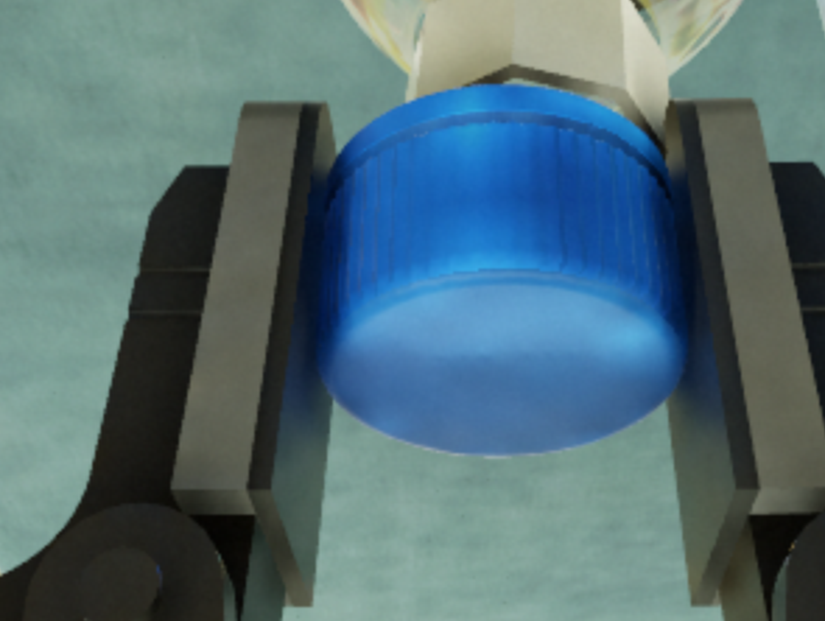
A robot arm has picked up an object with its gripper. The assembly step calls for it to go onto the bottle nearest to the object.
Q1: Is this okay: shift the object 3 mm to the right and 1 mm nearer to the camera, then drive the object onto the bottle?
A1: Not yet. Tilt the object's rear end 4° to the left and 5° nearer to the camera, pivoting on its leading end. Then make that move, and push it straight on.
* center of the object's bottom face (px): (498, 203)
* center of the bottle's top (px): (531, 174)
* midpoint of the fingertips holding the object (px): (498, 220)
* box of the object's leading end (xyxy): [324, 82, 671, 300]
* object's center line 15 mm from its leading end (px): (501, 347)
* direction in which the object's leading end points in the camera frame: [-0.01, -0.79, 0.62]
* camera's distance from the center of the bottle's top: 10.6 cm
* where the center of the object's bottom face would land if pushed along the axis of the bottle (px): (499, 183)
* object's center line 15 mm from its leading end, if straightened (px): (490, 338)
